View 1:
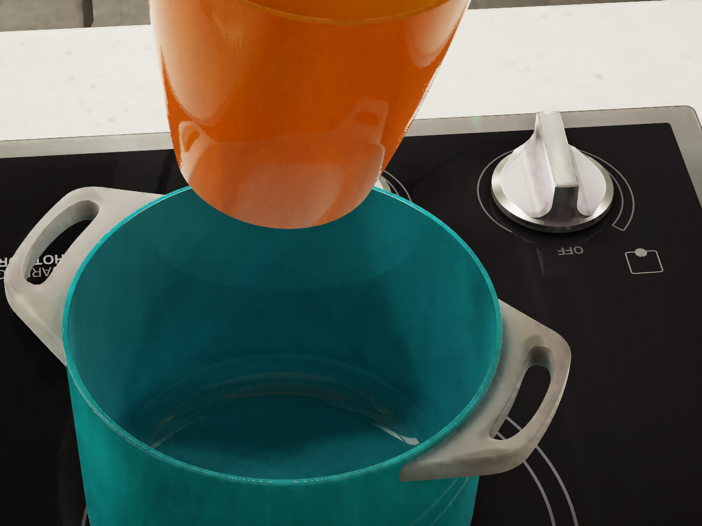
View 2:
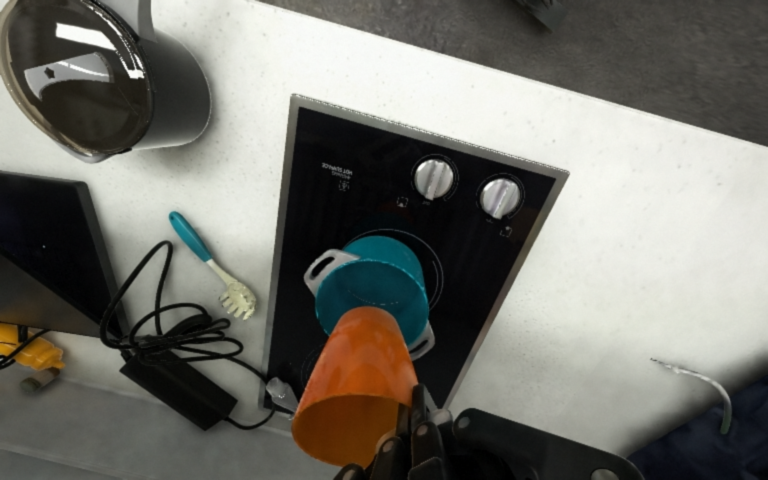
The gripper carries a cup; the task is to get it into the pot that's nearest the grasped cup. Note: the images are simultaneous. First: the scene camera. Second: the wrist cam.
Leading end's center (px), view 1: (276, 156)
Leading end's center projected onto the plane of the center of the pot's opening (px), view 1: (275, 278)
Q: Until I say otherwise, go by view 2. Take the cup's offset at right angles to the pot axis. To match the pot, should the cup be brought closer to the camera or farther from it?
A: Farther
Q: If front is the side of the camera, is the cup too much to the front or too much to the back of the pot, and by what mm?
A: Too much to the front, 14 mm.
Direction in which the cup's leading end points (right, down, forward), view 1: [-0.14, 0.66, 0.74]
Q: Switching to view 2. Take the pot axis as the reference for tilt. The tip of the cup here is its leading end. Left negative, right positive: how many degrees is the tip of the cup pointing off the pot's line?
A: -5°
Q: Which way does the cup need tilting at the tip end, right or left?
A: Right
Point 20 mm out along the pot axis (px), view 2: (368, 324)
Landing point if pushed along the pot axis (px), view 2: (373, 299)
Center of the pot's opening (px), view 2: (371, 311)
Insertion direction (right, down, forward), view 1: [-0.03, 0.72, 0.69]
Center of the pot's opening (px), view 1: (282, 315)
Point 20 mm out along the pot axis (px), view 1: (283, 259)
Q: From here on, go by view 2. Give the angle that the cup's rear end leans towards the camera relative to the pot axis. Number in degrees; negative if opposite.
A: -6
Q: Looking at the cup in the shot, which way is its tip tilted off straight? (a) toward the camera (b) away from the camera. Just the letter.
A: a
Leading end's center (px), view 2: (368, 328)
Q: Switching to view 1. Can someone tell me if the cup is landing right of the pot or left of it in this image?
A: It's landing left of it.
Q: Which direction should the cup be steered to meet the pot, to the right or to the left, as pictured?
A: It should be steered to the right.
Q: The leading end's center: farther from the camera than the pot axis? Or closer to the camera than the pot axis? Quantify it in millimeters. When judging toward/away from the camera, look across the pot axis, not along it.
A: Farther, 14 mm
